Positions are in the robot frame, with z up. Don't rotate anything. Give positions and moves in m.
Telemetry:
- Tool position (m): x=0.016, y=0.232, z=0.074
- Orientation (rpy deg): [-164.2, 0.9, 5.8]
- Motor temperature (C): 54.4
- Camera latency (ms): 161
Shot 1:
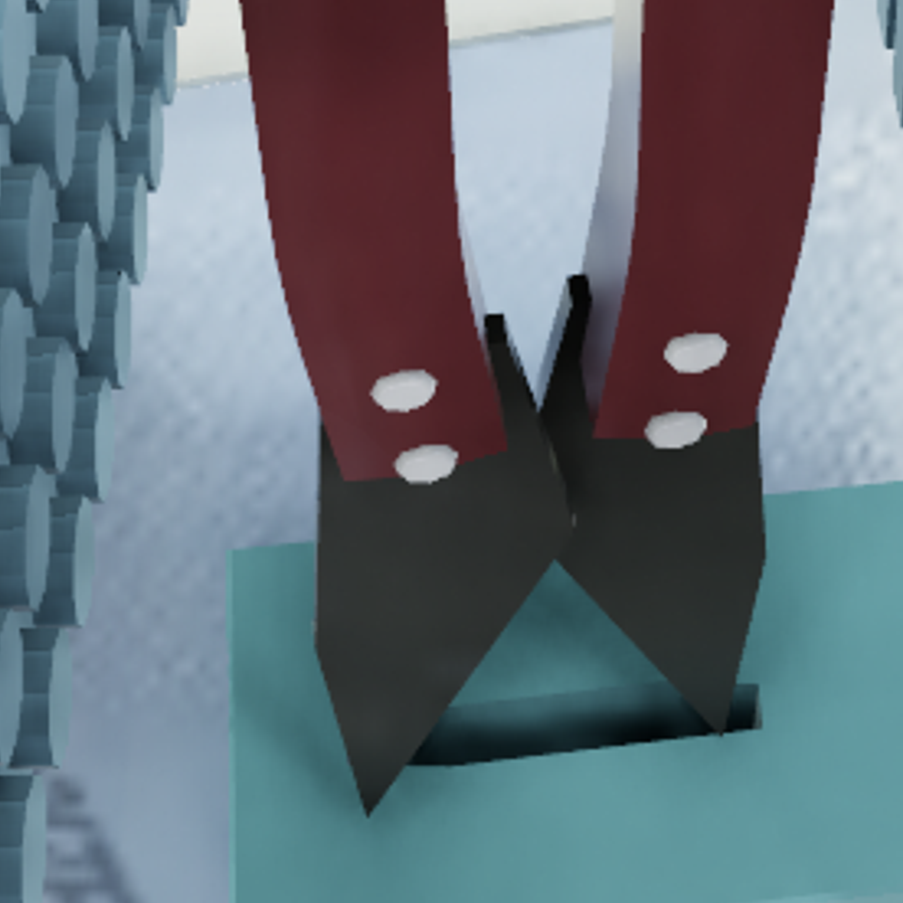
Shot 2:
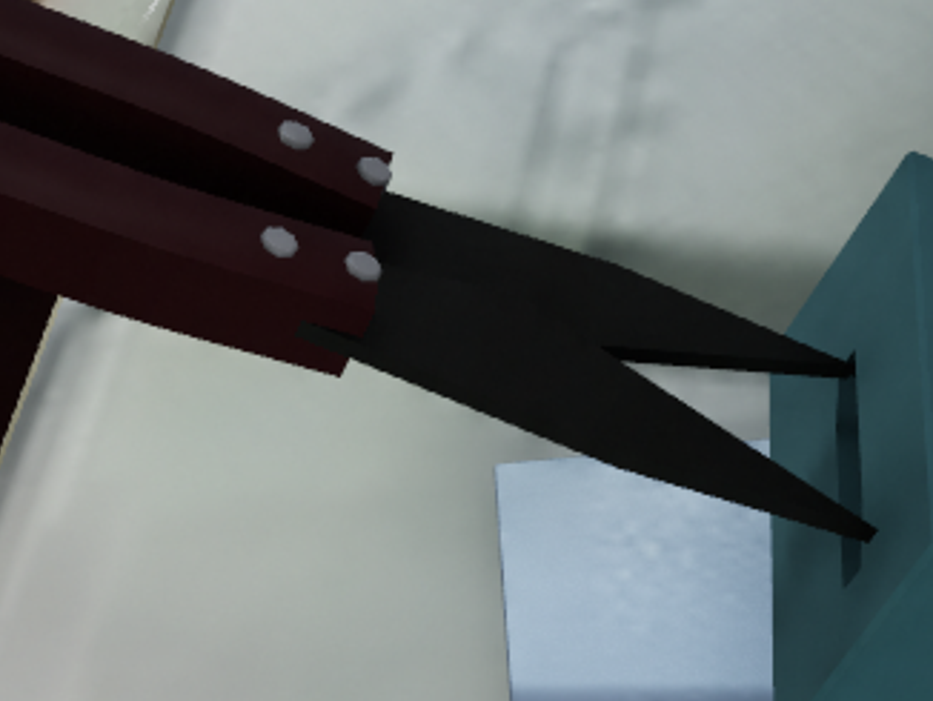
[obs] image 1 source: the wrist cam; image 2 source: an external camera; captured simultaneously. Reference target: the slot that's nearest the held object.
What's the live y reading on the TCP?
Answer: 0.232 m
